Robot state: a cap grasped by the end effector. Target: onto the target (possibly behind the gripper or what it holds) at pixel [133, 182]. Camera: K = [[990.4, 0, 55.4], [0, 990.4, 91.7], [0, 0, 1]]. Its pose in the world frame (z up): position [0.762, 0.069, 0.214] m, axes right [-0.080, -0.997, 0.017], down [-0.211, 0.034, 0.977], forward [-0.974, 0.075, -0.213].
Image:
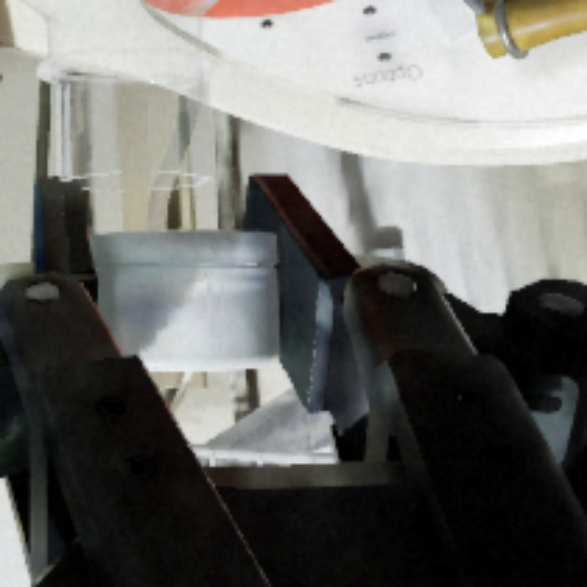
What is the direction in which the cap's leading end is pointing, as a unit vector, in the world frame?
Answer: [0.01, -0.01, -1.00]

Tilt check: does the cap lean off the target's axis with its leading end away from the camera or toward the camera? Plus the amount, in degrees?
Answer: Toward, 1 deg

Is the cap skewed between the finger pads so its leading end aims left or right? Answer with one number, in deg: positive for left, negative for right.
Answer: -1

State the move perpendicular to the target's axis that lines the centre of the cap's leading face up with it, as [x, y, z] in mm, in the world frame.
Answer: [-7.9, 6.3, 0.0]

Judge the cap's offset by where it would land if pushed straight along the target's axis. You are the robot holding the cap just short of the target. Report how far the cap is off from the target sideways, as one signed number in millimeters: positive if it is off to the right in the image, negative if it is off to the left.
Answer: +6.5 mm

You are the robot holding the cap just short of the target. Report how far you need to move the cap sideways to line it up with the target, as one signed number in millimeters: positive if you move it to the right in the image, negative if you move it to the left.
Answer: -6.5 mm

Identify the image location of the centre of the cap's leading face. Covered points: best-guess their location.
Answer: [175, 236]

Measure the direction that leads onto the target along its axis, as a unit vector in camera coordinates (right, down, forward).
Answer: [-0.02, -0.98, 0.21]

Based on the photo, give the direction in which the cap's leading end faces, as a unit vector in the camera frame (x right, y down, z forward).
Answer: [-0.01, -0.98, 0.20]

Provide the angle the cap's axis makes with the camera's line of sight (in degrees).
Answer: 87 deg

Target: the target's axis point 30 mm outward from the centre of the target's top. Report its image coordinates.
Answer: [139, 368]

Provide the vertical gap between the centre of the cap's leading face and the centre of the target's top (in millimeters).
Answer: 9.6 mm

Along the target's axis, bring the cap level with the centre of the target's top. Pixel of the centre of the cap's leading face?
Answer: [172, 175]
